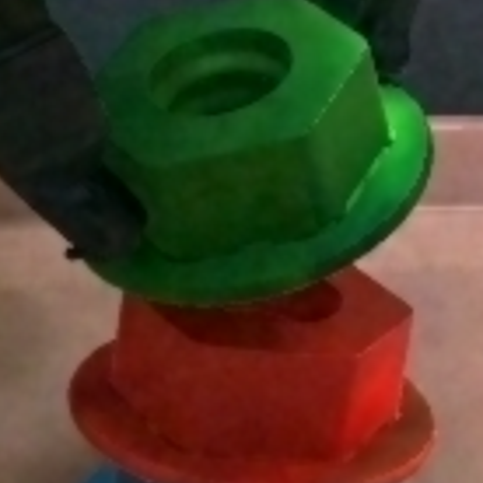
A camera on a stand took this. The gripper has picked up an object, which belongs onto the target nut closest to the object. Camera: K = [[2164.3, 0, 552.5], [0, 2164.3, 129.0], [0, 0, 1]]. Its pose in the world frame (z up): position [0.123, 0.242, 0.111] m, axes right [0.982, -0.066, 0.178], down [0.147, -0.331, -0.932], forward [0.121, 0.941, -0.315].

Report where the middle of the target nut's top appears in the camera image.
(271, 291)
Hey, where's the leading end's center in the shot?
(252, 185)
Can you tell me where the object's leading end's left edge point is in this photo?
(71, 206)
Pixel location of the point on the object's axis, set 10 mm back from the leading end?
(227, 99)
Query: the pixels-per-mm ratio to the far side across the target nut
4.4
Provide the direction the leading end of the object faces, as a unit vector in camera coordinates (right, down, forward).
[0.14, 0.79, 0.60]
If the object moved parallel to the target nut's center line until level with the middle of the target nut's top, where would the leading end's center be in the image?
(240, 268)
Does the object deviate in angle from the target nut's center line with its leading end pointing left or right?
Right
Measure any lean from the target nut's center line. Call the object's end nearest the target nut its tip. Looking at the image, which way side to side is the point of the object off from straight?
Right
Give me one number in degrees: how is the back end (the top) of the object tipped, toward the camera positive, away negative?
+18.4°
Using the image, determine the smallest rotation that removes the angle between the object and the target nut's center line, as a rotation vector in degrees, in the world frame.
[-18, 19, 0]
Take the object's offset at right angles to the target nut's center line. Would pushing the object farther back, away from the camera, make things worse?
Yes
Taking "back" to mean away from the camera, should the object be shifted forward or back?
forward
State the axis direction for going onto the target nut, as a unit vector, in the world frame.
[0.00, 0.00, -1.00]
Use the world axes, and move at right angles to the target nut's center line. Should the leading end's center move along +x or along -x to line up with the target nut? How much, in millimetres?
+x, 3.2 mm
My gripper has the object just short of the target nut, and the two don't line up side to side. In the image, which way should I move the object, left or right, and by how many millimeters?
Right, 3.2 mm
